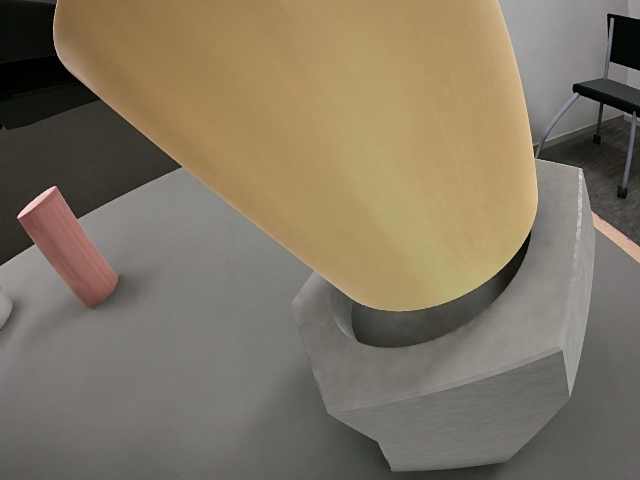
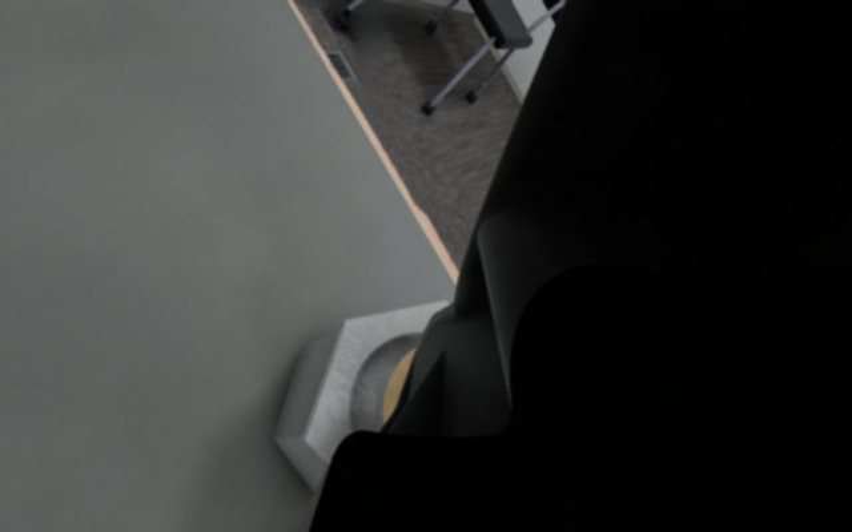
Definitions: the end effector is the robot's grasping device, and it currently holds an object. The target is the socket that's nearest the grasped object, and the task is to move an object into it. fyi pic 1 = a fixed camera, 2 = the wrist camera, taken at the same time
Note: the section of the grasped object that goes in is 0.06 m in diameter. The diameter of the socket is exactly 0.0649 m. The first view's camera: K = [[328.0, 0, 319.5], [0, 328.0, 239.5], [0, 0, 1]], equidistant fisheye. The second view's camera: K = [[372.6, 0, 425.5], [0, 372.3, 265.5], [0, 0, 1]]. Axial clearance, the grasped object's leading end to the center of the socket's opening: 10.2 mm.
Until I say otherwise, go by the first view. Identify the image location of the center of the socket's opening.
[421, 246]

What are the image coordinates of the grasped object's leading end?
[428, 216]

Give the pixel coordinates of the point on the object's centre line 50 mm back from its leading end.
[314, 40]

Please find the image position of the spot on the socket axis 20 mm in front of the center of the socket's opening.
[384, 194]

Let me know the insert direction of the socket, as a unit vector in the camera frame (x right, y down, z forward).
[0.61, 0.68, 0.40]

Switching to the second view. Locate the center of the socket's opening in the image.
[421, 404]

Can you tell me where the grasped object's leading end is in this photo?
[446, 406]

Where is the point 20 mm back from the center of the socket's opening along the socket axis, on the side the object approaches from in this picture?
[436, 403]

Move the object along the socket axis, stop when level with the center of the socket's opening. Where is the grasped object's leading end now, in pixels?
[438, 407]

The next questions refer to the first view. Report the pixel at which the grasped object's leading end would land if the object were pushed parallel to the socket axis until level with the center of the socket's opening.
[444, 243]

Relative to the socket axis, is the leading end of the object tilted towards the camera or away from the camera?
away

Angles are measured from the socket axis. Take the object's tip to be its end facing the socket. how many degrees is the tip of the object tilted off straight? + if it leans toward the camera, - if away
-5.2°

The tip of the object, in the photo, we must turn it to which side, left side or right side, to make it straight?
right

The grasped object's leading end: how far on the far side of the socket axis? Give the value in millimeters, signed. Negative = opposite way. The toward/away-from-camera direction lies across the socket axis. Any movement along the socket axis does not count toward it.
-5.1

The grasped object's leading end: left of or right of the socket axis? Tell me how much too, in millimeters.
right, 6.1 mm

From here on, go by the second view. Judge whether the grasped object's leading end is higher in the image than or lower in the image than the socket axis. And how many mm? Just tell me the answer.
lower, 1.6 mm

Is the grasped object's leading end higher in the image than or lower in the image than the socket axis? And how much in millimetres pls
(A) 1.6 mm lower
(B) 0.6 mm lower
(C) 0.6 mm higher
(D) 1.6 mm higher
A
